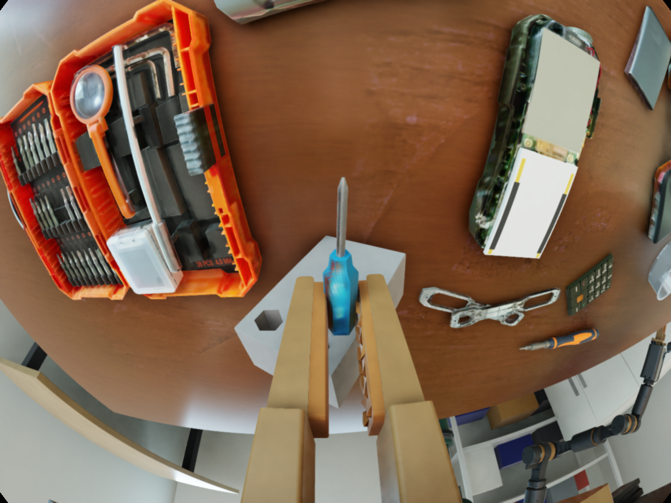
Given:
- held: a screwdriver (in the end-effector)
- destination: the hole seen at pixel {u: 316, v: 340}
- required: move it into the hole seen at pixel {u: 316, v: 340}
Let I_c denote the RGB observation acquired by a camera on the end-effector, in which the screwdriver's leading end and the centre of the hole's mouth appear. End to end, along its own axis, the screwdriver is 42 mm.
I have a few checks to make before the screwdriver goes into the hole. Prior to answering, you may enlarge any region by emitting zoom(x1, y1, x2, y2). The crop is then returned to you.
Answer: zoom(220, 200, 430, 410)
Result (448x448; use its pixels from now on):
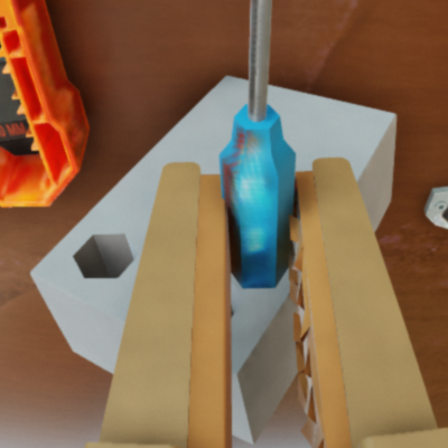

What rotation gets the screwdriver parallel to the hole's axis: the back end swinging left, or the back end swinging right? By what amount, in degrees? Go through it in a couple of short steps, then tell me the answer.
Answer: Leading end at [258, 269]
30 mm back along its center line: [256, 72]
If it were straight, that would be at [230, 62]
The difference has a component of 22.3 px right
At about 10.85 px/mm, that's 22.3 / 10.85 = 2.1 mm
Its back end leans asin(2.1 / 30) = 4° that way, so its leading end points left
So: left, 4 degrees

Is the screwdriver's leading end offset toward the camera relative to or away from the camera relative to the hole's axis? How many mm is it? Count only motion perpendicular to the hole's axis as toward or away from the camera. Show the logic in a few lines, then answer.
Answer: Leading end at [258, 269], hole at [206, 299]
Gap along the axis ≈ 18.4 mm
Pushed straight in, it lands at [269, 347]
Its miss has a component of 58.2 px toward the camera
Scale that way ≈ 5.27 px/mm
Offset = 58.2 / 5.27 = 11.0 mm
So: toward, 11.0 mm

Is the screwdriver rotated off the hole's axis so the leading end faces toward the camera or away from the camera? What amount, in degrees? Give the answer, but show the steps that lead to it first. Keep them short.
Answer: If it were straight, the screwdriver would be seen about 40° from end-on
It's seen about 36° from end-on
Its back end leans 40 - 36 = 4° toward the camera, so its leading end points away from the camera
So: away, 4 degrees
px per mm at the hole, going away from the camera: 4.9
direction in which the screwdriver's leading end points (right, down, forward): [0.02, 0.78, 0.63]
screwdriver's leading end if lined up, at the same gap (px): [186, 220]
